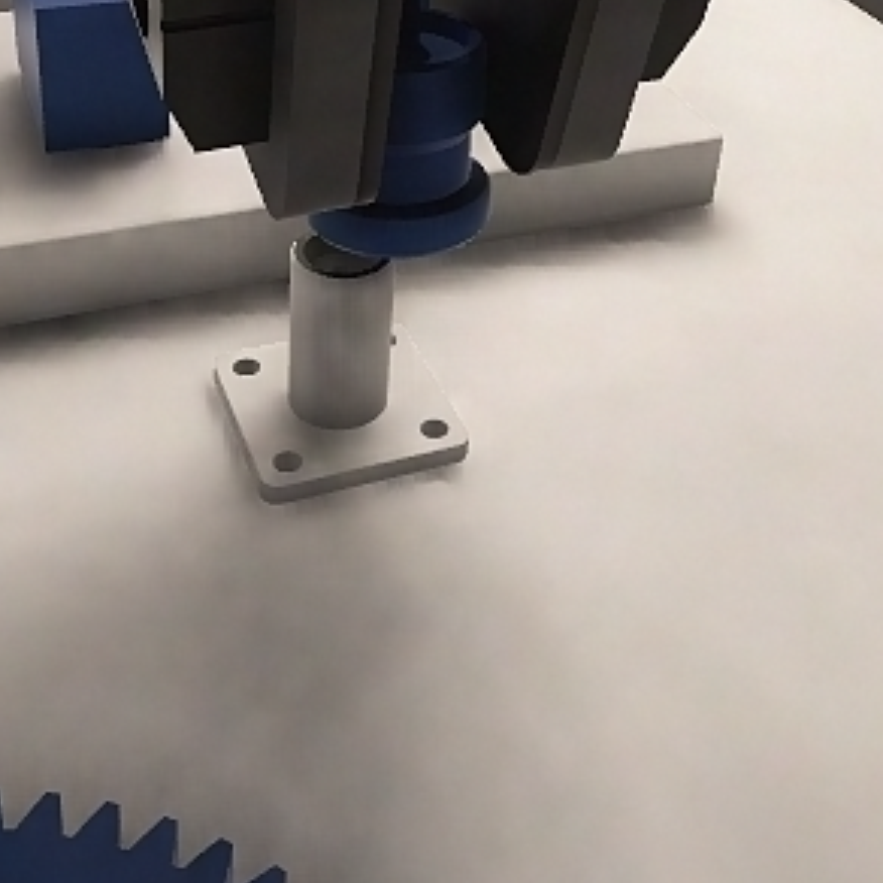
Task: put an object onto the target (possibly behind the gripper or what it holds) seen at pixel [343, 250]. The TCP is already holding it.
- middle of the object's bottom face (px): (398, 215)
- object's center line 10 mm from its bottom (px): (398, 99)
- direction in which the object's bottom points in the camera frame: [-0.02, 0.91, 0.41]
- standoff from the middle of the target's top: 2.6 mm
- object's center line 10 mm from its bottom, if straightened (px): (404, 103)
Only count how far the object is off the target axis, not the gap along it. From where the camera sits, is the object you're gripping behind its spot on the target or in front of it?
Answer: Behind
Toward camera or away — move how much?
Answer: 1.4 mm toward the camera.
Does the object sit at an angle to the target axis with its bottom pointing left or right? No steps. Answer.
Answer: right
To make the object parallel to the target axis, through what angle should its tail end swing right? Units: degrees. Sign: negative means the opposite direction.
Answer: 3
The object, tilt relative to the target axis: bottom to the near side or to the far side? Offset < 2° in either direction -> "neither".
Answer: near side
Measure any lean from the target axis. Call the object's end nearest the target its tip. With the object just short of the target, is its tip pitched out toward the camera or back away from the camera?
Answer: Out toward the camera
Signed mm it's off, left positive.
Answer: -4.2 mm
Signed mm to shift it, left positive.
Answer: 4.2 mm
